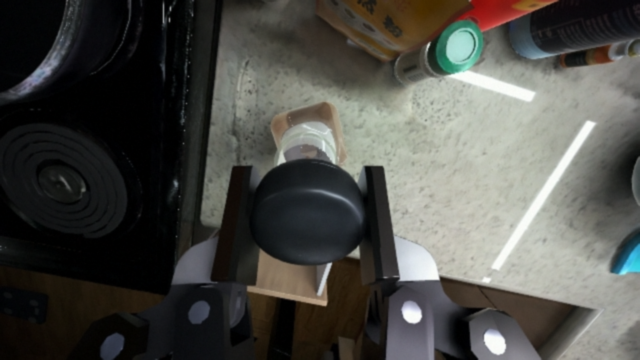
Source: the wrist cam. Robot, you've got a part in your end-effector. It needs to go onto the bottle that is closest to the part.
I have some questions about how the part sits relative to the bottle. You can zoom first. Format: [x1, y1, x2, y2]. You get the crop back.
[190, 100, 380, 290]
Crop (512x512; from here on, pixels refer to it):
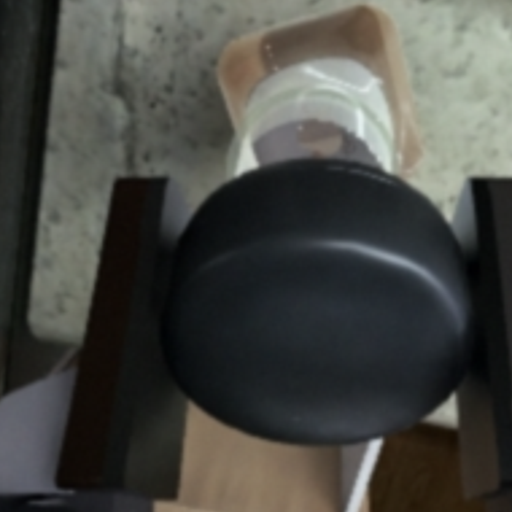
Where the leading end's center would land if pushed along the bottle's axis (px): (326, 199)
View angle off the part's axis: 42 deg
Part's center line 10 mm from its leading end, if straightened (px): (318, 308)
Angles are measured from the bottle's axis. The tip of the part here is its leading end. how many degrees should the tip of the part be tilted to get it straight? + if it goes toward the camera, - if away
-17°
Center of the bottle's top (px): (311, 197)
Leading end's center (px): (320, 274)
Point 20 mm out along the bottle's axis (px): (305, 234)
